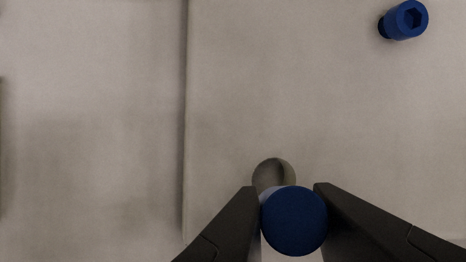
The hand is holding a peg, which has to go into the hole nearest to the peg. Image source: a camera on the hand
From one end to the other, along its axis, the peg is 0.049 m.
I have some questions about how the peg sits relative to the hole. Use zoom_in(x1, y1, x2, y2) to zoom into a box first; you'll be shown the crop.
zoom_in(210, 32, 440, 262)
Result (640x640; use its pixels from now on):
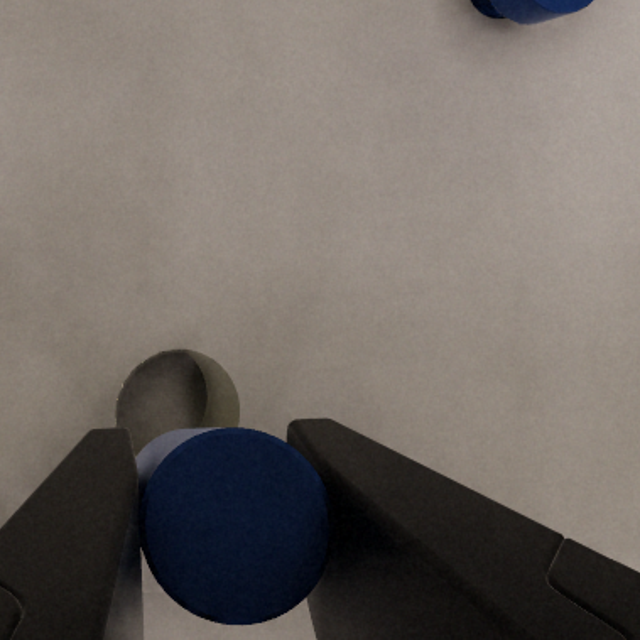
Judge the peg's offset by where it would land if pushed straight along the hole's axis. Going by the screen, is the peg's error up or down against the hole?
The error is down on the screen.
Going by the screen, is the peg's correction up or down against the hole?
The correction is up on the screen.
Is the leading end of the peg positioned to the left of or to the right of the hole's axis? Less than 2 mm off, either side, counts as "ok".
ok
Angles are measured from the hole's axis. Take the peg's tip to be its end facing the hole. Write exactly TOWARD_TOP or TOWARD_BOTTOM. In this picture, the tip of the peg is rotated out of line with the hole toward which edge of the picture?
TOWARD_BOTTOM
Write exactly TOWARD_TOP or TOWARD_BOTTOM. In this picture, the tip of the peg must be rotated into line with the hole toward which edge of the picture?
TOWARD_TOP
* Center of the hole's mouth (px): [178, 413]
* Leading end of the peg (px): [189, 492]
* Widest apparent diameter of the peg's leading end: 130 px
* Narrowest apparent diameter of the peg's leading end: 126 px
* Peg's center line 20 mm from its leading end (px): [204, 502]
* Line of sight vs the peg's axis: 5°
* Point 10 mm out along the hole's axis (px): [202, 426]
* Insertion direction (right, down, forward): [-0.19, -0.04, 0.98]
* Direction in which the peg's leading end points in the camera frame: [0.03, 0.14, 0.99]
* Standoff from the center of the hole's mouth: 6.1 mm
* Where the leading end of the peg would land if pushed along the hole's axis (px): [175, 481]
